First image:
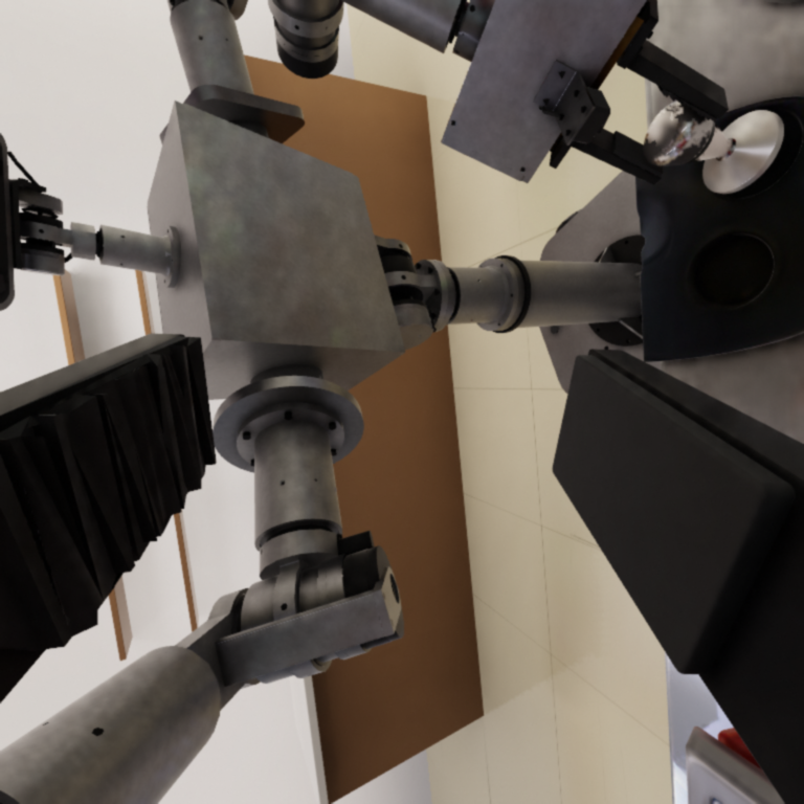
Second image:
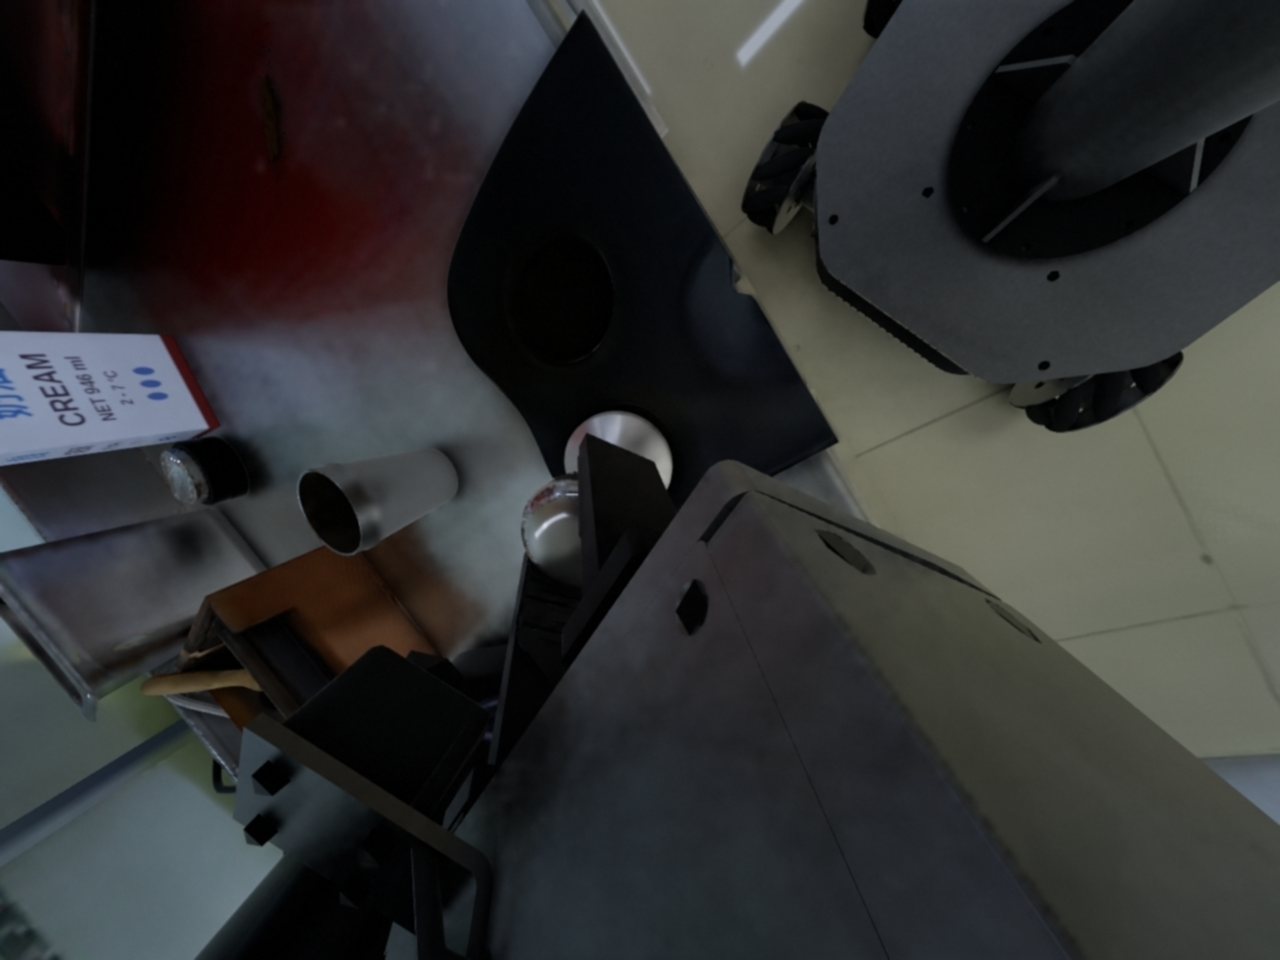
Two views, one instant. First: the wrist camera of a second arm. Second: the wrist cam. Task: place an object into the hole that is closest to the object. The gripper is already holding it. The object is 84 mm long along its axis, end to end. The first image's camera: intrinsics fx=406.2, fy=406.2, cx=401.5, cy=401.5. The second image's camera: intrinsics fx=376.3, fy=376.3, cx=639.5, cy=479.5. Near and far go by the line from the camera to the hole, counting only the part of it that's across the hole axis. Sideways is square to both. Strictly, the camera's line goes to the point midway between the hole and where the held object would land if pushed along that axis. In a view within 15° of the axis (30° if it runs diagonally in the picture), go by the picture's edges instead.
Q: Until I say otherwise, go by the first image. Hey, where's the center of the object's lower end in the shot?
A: x=742, y=154
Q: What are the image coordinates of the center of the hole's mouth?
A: x=748, y=155
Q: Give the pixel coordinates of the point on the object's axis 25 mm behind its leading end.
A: x=719, y=147
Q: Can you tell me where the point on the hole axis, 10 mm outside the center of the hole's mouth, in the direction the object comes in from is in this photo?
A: x=742, y=153
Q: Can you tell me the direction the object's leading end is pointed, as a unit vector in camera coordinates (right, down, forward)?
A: [0.96, 0.04, 0.27]
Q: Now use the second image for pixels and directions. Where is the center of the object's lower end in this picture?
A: x=619, y=463
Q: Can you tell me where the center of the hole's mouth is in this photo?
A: x=625, y=460
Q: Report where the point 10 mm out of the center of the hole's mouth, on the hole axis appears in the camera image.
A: x=618, y=465
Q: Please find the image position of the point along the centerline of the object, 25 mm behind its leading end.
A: x=609, y=480
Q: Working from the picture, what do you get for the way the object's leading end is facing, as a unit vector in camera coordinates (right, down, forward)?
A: [0.14, -0.37, 0.92]
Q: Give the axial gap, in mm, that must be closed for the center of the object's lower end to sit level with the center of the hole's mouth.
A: 9.0 mm
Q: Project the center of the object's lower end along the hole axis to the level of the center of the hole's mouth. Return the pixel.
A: x=625, y=459
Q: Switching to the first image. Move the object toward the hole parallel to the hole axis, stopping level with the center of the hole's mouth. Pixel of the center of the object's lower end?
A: x=748, y=155
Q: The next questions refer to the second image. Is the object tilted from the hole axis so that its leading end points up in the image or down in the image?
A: Up
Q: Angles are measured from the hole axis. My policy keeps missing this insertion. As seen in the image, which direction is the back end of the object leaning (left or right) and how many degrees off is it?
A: Right, 13.9 degrees
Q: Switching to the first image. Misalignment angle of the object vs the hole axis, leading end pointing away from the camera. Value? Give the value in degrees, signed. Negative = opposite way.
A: -13.9
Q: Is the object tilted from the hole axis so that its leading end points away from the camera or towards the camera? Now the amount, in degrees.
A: 13.9° towards
